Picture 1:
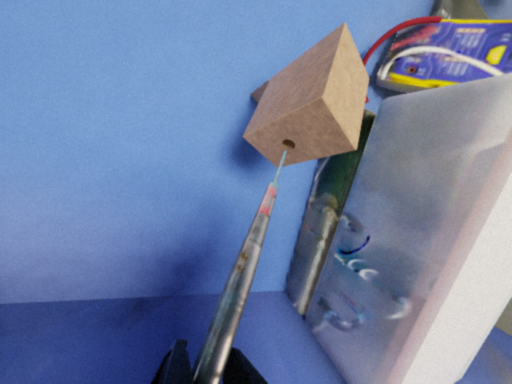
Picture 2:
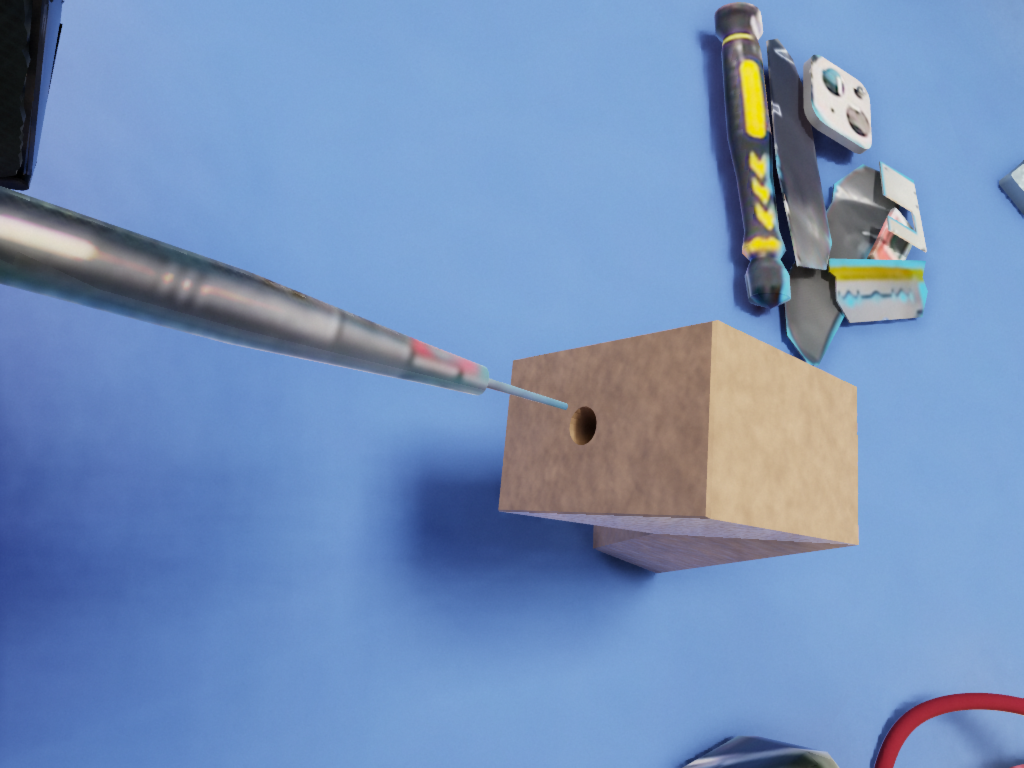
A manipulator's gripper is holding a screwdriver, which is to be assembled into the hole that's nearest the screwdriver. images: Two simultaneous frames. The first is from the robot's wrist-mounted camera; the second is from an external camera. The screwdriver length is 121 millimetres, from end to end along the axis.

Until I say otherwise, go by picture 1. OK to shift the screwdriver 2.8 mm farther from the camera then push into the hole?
Yes. It's already straight, so go ahead.
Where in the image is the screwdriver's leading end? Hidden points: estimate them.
[285, 151]
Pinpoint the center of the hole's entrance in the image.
[288, 144]
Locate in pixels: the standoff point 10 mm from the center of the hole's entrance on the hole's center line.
[283, 159]
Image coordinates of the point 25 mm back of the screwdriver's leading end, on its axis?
[269, 196]
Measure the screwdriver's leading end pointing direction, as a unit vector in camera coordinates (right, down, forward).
[0.34, -0.86, 0.37]
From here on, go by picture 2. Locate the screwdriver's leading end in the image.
[565, 406]
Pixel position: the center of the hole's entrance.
[583, 425]
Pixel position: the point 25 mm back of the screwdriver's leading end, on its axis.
[450, 371]
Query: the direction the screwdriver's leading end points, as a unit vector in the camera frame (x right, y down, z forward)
[0.74, 0.23, 0.64]
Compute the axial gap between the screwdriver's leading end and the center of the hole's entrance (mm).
6.8
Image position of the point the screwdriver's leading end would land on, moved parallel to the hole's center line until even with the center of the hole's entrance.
[592, 414]
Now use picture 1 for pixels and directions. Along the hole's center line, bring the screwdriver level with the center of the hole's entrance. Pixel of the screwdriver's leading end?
[289, 140]
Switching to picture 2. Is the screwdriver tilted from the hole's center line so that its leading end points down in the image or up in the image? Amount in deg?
0.7° down
